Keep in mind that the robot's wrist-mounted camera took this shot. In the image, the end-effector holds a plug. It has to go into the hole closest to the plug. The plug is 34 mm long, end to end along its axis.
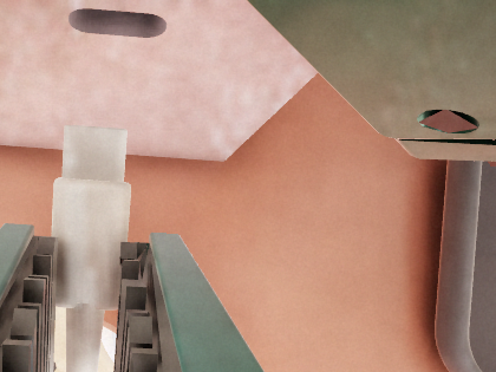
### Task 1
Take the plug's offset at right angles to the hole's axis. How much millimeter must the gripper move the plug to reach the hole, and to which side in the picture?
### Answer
1.8 mm to the right

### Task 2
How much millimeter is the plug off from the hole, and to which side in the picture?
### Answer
1.8 mm to the left

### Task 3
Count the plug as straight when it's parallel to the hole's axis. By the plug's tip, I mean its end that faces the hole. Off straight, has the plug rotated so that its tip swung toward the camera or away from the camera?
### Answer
Toward the camera

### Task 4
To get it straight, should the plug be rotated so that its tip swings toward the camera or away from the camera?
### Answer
Away from the camera

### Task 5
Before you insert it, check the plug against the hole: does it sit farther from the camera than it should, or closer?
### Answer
Farther
